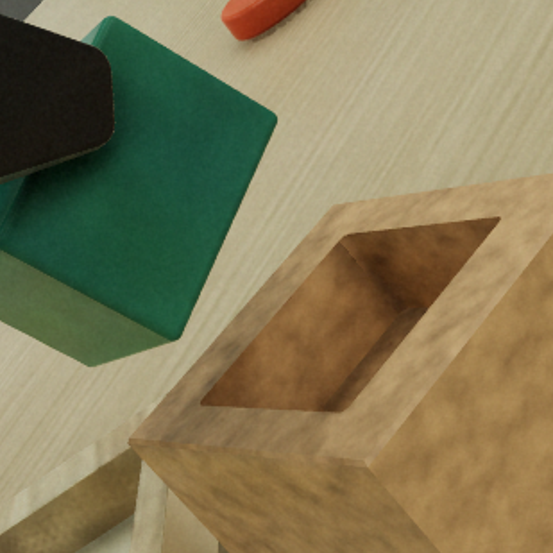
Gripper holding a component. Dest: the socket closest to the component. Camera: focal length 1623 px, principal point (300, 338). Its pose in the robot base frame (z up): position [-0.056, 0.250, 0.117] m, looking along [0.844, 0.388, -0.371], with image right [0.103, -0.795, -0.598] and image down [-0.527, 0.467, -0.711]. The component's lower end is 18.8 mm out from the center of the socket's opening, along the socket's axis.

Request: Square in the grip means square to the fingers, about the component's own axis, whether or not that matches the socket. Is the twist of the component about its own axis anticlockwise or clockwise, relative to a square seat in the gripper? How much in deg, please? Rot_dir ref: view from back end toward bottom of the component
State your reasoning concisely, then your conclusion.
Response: Across its bottom, its midline runs from (133, 358) to (231, 144)
Square in the fingers, that would run from (133, 358) to (232, 144)
So it's rolled about 0°
=> 0°
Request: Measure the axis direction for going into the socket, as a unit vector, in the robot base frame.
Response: [0.00, 0.00, -1.00]
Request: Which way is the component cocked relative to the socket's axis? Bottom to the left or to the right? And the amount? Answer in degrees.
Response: Right, 20°
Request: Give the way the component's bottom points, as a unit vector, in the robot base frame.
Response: [0.12, -0.32, -0.94]
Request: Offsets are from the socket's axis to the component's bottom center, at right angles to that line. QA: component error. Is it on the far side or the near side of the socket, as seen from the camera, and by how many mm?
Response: Far side, 6.2 mm
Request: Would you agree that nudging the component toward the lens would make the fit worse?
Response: No
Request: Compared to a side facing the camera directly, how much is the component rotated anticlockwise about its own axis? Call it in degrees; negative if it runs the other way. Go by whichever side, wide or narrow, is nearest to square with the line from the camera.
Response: 18
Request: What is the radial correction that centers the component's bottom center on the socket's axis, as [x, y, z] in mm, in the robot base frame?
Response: [-1.3, -12.1, 0.0]
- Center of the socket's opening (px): (344, 314)
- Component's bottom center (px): (183, 249)
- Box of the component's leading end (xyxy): [93, 114, 283, 371]
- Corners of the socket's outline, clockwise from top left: (344, 234), (504, 215), (344, 412), (196, 405)
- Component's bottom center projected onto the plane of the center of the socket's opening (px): (271, 352)
